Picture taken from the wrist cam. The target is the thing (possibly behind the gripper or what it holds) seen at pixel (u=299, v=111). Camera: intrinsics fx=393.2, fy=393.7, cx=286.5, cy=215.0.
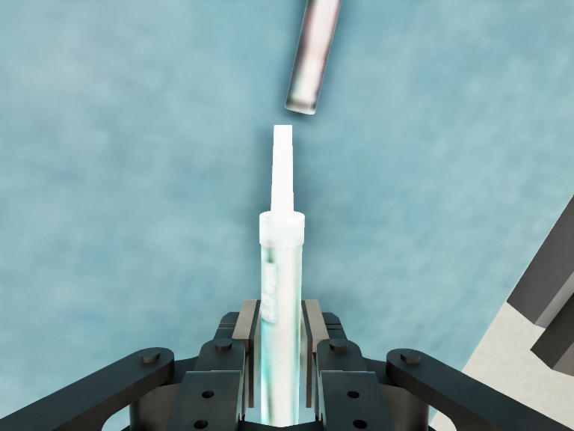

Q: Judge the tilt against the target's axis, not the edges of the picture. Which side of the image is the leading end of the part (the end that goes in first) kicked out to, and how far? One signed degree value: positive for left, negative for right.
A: 12°

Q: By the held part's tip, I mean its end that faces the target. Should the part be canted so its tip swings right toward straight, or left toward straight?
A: Right

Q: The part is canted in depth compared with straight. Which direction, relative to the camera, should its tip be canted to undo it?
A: Toward the camera

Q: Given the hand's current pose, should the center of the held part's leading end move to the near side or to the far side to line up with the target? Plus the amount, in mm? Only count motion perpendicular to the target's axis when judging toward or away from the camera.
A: Unclear from this view: somewhere between 2.0 mm to the near side and 16.0 mm to the far side. A closer look or another angle would help.
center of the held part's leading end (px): (283, 125)
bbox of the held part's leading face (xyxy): [274, 125, 292, 125]
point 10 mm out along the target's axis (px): (293, 138)
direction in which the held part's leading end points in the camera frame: [0.01, -0.98, -0.21]
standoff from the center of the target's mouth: 5.0 mm
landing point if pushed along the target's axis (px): (286, 110)
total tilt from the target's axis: 14 degrees
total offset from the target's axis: 9.8 mm
